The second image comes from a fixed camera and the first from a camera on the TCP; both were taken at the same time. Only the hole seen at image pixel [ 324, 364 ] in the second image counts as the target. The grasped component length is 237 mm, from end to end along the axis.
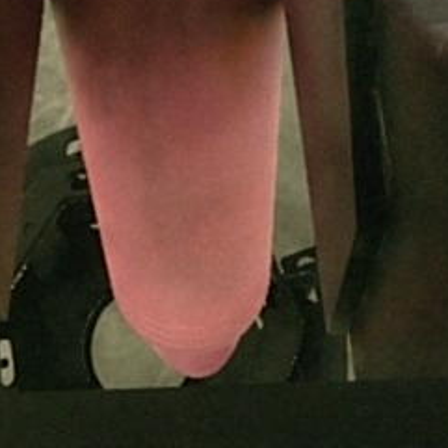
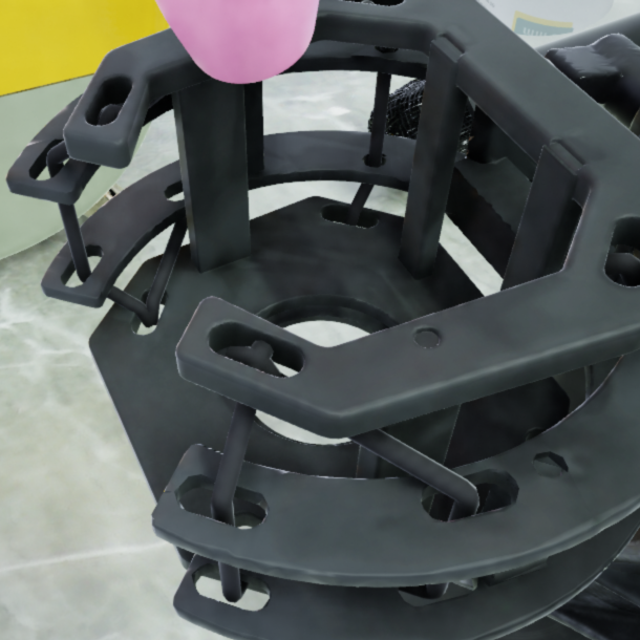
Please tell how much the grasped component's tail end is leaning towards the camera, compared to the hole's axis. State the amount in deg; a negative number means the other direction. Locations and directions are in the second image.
11
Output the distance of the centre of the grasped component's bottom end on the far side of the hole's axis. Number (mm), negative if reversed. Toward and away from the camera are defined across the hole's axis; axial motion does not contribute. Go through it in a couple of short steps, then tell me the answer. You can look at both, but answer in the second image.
Leading end at (252, 39), hole at (324, 364)
Gap along the axis ≈ 52.4 mm
Pushed straight in, it lands at (266, 308)
Its miss has a component of 57.3 px further from the camera
Scale that way ≈ 4.42 px/mm
Offset = 57.3 / 4.42 = 13.0 mm
Answer: 13.0
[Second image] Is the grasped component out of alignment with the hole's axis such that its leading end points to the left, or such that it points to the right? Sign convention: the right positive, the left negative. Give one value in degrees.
7
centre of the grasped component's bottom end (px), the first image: (196, 338)
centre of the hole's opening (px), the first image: (140, 344)
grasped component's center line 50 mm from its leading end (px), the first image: (188, 237)
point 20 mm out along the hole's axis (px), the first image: (135, 334)
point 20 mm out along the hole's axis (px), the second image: (326, 282)
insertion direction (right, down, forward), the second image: [0.11, 0.58, 0.81]
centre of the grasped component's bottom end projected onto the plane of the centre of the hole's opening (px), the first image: (198, 365)
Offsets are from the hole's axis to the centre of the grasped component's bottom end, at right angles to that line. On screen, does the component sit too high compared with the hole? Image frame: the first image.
No
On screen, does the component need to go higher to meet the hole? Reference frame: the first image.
Yes
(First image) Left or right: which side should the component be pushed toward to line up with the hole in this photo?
left
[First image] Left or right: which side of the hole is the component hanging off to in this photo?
right
